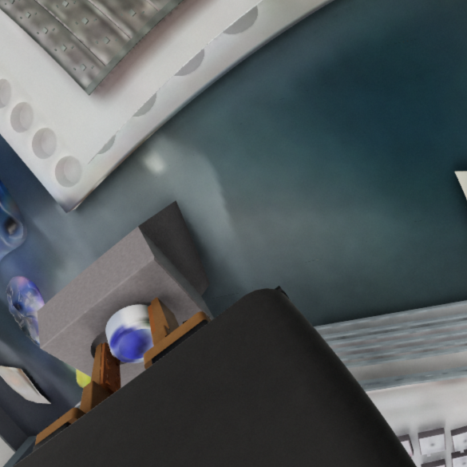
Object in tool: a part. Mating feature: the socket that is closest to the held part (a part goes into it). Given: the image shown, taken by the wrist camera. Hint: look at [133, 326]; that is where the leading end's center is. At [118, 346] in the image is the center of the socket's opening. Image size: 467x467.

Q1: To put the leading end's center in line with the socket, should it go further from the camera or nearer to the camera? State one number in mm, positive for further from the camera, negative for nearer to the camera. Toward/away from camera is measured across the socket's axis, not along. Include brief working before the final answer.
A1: Leading end at [133, 326], socket at [118, 346]
Gap along the axis ≈ 2.7 mm
Pushed straight in, it lands at [132, 323]
Its miss has a component of 18.0 px nearer to the camera
Scale that way ≈ 1.23 px/mm
Offset = 18.0 / 1.23 = 14.6 mm
Answer: 14.6
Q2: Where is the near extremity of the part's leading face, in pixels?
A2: [127, 306]
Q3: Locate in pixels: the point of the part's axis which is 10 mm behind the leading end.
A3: [138, 339]
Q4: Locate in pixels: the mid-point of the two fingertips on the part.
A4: [134, 331]
